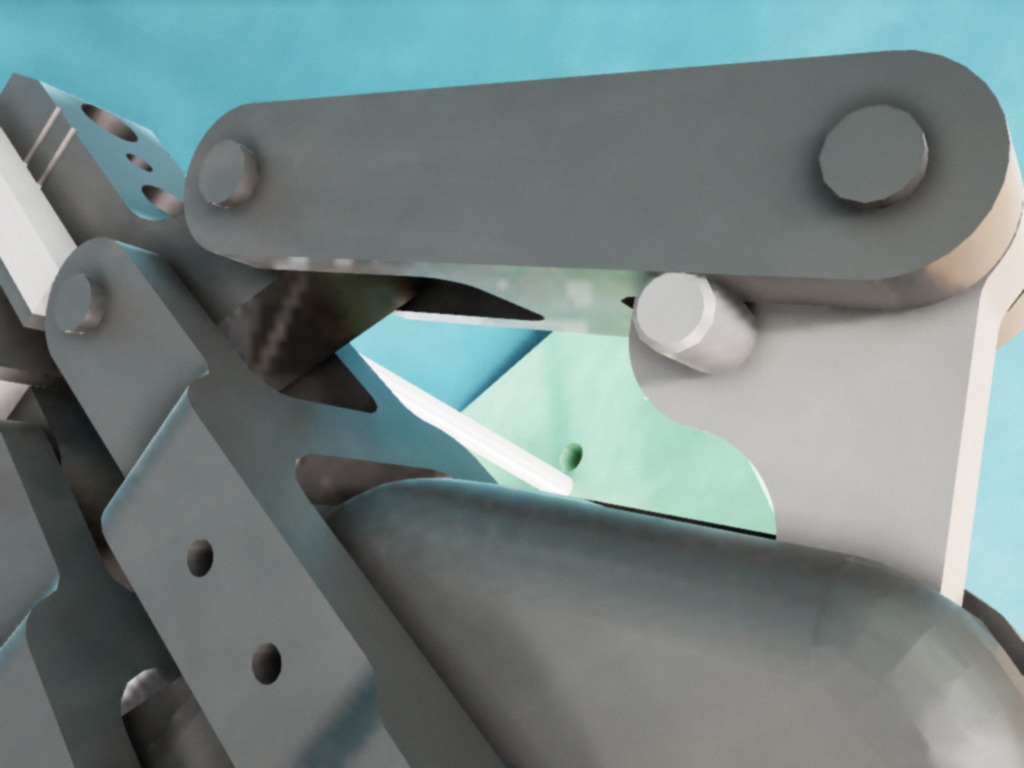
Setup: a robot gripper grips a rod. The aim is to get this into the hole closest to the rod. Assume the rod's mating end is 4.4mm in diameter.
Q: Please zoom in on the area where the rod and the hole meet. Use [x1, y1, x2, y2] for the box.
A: [420, 370, 620, 570]
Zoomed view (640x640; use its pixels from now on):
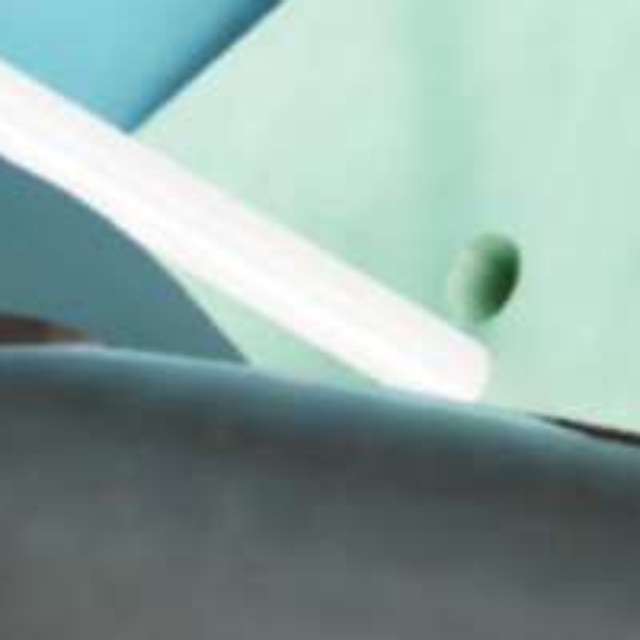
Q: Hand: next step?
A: Swing the rod's tail end 3 degrees down in the image and 7 degrees towards the camera, pivoting on its leading end. Move the rod 5.3 mm up in the image and 3.0 mm away from the camera. Then push it straight in.
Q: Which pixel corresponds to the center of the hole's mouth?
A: (482, 279)
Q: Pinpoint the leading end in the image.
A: (466, 383)
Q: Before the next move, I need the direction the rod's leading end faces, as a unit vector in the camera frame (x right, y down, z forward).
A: [0.74, 0.47, 0.48]
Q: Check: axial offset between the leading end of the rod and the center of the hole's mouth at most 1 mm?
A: yes
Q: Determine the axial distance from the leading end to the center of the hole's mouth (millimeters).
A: 0.3
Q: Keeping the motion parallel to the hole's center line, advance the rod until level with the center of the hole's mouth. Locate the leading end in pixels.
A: (469, 385)
